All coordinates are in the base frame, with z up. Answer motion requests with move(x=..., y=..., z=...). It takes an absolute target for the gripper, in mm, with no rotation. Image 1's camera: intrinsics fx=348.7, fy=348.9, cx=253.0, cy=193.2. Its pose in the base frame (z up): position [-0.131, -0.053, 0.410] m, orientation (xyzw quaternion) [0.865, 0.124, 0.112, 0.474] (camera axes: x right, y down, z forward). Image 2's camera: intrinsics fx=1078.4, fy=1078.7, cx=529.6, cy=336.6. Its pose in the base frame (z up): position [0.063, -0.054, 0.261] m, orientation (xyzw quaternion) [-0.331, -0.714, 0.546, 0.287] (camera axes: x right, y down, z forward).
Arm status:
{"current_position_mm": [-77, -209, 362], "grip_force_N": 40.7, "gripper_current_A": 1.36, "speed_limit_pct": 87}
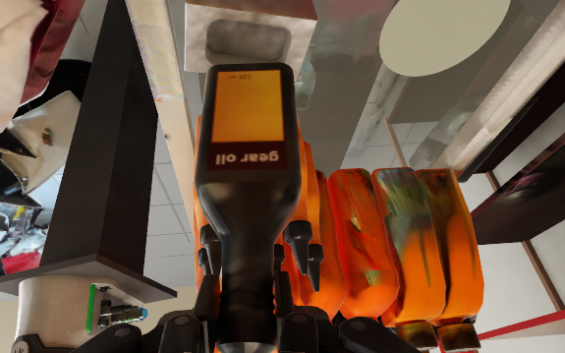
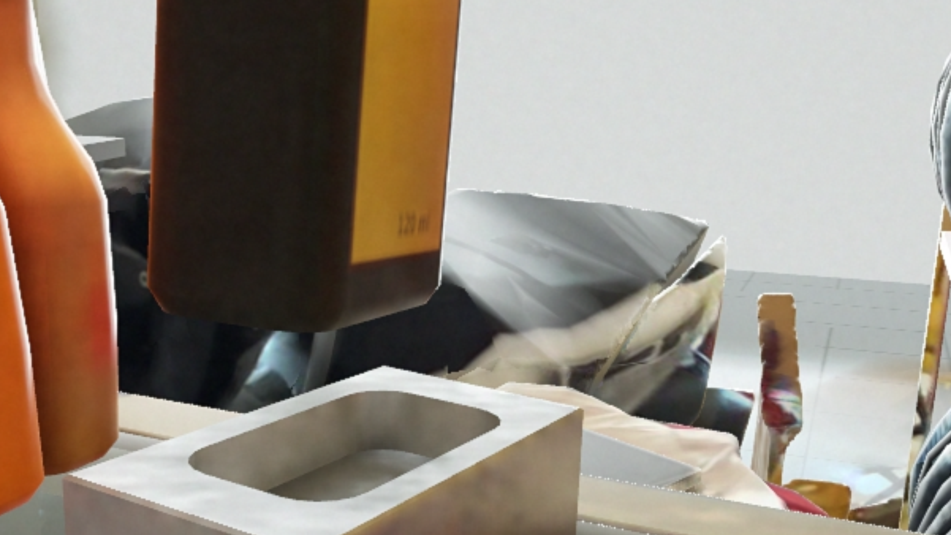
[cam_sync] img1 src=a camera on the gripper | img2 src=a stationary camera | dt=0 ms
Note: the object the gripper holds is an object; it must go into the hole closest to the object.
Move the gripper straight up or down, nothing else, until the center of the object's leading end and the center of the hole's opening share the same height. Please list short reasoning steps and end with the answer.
Now at [-77, -209, 362]
Move by [0, 0, -24]
x: -77 + 0 = -77
y: -209 + 0 = -209
z: 362 - 24 = 338
Final answer: move(x=-77, y=-209, z=338)
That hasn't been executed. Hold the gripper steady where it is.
move(x=-77, y=-209, z=362)
